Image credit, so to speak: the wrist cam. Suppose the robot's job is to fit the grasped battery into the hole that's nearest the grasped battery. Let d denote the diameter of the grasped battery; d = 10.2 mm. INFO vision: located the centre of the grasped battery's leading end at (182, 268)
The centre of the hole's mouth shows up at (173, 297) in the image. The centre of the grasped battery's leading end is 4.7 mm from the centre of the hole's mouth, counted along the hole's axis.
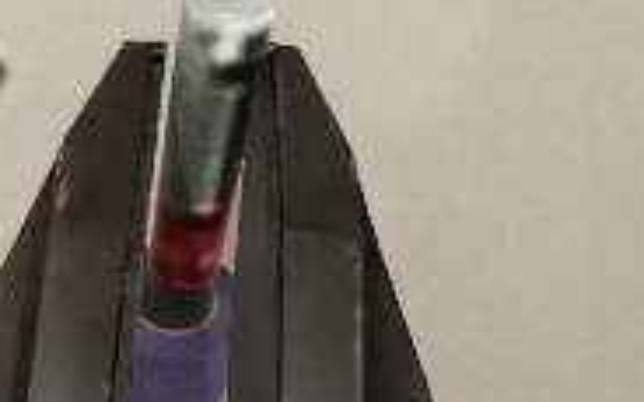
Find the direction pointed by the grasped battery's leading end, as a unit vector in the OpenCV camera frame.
[-0.12, 0.71, 0.69]
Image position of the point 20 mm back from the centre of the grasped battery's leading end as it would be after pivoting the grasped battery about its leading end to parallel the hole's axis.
(204, 162)
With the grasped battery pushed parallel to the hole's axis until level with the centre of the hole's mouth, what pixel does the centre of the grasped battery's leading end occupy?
(178, 289)
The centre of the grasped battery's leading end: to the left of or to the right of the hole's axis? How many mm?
0 mm
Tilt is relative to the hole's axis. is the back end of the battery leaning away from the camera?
no
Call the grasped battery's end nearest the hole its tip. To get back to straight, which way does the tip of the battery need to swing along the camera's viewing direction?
Toward the camera
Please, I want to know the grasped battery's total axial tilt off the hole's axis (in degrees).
2
